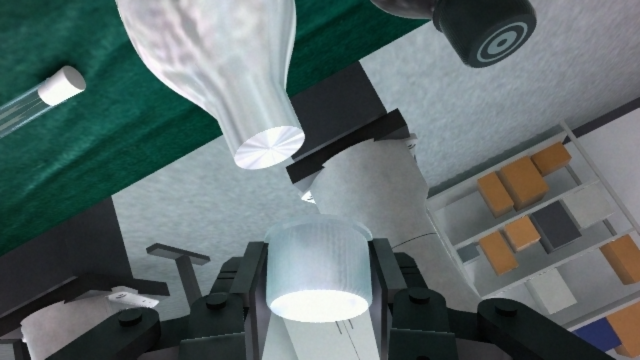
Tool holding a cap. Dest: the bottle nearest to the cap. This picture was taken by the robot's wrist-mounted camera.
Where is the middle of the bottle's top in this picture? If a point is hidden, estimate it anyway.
x=270, y=149
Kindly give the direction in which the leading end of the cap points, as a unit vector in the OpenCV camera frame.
[-0.01, -0.83, 0.56]
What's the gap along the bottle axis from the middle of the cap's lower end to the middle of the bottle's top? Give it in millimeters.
36.8 mm
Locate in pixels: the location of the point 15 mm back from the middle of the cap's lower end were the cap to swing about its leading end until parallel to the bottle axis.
x=337, y=283
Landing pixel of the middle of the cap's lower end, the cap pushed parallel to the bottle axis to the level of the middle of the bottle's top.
x=277, y=146
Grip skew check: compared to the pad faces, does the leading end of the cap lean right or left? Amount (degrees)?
0 degrees
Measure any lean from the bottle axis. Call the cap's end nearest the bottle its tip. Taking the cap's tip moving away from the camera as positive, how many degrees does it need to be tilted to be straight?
-13°
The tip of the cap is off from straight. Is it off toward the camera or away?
away
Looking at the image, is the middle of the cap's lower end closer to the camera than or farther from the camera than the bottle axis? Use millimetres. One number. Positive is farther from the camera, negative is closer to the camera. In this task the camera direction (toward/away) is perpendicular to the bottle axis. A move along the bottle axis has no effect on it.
0.3
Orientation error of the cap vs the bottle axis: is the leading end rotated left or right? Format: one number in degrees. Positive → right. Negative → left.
20
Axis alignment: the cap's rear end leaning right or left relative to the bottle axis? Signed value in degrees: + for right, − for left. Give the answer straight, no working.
-20
